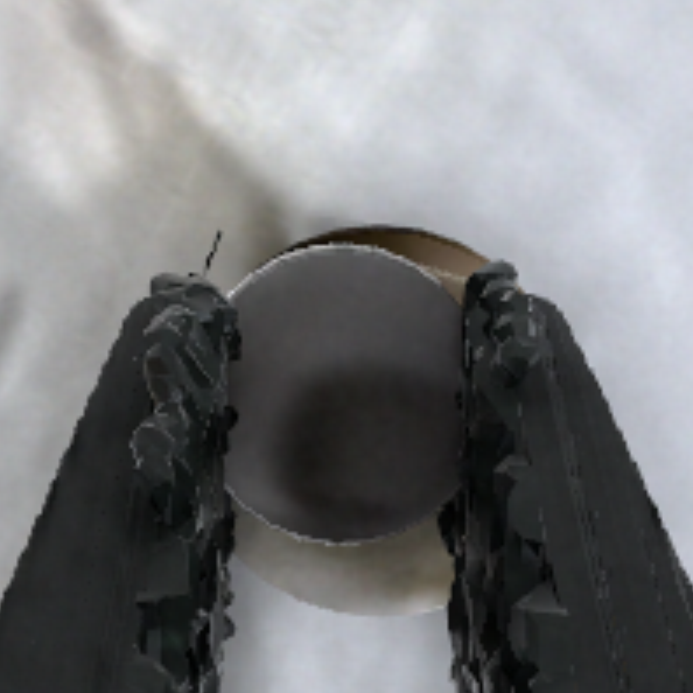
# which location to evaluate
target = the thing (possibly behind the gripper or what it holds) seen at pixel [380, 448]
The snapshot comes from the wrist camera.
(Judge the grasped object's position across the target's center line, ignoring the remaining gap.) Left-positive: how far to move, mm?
-2.2 mm
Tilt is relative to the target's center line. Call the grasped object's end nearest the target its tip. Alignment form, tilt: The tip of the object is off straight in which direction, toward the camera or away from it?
The tip is off straight by 14° away from the camera.
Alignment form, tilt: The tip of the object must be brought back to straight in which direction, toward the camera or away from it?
The tip must be brought back 14° toward the camera.
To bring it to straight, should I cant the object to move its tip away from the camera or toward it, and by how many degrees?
Tip toward the camera, 14°
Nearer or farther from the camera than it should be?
nearer
